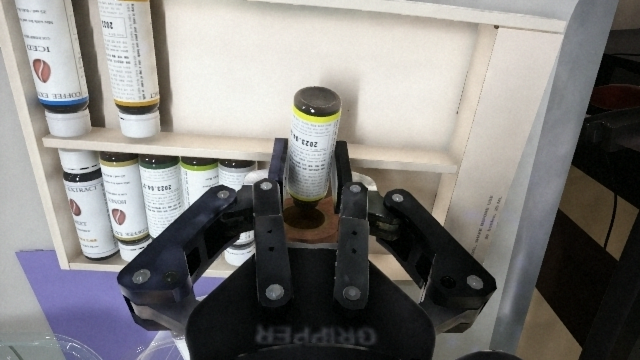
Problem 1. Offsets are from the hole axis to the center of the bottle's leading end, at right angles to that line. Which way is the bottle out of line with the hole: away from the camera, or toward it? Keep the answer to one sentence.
It is out of line away from the camera.

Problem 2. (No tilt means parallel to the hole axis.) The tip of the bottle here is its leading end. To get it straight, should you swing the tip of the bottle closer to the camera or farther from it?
closer

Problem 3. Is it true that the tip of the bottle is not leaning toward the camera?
Yes
